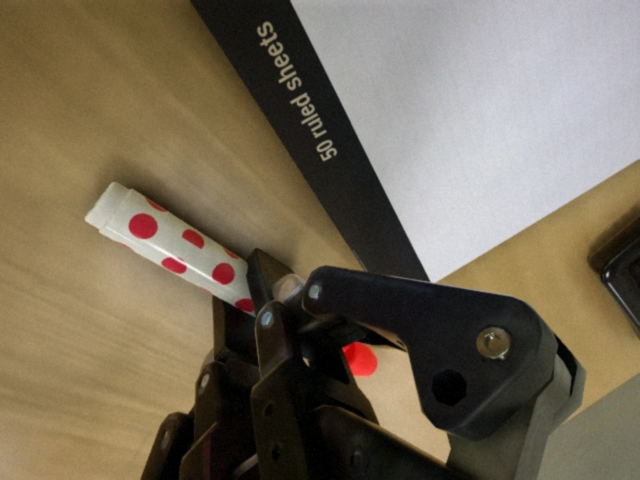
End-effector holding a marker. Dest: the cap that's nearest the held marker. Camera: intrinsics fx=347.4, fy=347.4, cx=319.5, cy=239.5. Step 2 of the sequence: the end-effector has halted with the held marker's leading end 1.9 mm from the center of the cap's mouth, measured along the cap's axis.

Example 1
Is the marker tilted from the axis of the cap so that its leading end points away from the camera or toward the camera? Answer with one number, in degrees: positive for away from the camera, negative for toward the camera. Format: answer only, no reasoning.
1
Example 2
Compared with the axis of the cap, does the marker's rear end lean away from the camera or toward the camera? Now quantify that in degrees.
toward, 1°
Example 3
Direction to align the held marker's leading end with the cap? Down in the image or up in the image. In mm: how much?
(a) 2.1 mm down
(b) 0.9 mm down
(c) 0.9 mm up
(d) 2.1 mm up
a
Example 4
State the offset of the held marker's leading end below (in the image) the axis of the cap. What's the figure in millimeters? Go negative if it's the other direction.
-2.1
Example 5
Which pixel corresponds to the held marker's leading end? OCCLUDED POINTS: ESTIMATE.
(345, 346)
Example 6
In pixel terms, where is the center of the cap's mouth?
(345, 351)
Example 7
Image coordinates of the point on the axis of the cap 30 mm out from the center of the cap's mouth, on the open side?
(302, 326)
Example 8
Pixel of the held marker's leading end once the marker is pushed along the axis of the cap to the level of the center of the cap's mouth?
(347, 347)
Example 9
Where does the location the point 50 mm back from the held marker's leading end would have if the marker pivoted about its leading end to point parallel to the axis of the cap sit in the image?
(268, 301)
